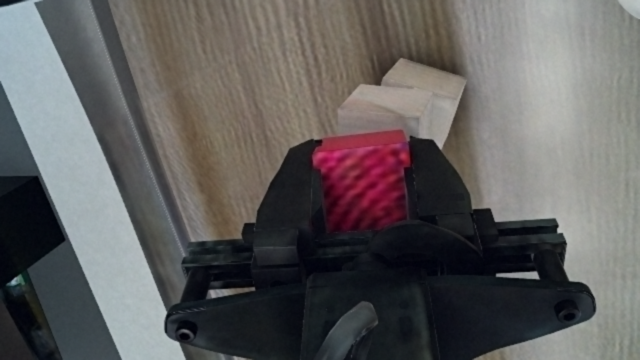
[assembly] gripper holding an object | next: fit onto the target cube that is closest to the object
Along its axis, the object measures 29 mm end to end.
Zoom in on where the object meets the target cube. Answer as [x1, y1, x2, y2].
[290, 80, 470, 260]
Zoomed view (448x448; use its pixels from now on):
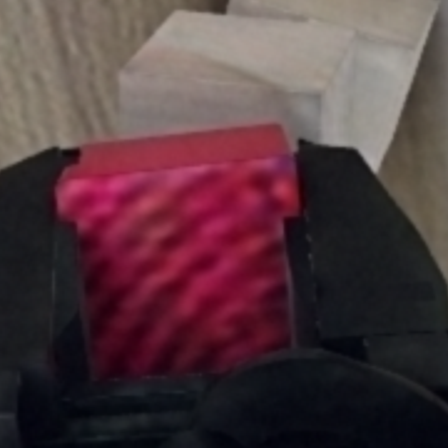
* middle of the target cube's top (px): (214, 177)
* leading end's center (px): (189, 235)
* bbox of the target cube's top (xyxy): [116, 70, 323, 281]
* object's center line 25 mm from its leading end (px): (187, 279)
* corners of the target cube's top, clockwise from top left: (116, 70), (323, 93), (310, 281), (116, 252)
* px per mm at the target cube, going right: 6.7
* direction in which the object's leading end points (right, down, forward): [0.09, -0.23, 0.97]
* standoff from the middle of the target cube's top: 13 mm
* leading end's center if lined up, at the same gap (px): (190, 214)
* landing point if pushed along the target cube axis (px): (214, 197)

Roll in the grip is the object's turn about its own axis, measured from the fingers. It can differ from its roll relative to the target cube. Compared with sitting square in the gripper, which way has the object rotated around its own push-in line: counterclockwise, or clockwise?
It has rotated counterclockwise, by 2 degrees.

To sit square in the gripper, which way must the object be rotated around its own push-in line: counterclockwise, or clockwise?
It must be rotated clockwise, by 2 degrees.

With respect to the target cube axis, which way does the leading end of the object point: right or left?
left

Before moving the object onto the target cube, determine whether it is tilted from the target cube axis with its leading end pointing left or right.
left

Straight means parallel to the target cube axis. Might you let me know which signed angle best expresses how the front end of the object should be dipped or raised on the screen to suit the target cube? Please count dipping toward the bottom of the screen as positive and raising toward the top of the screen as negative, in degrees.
-14°

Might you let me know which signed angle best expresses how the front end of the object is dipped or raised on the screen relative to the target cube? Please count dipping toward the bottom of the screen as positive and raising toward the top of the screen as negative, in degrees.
+14°

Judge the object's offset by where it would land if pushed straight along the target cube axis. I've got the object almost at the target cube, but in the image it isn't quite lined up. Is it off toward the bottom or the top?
bottom

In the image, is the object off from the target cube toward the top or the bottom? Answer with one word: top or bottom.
bottom

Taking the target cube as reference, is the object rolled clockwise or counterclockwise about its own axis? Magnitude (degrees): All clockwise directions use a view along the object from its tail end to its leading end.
counterclockwise, 10°

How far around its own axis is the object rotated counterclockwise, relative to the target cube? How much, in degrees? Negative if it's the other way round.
10
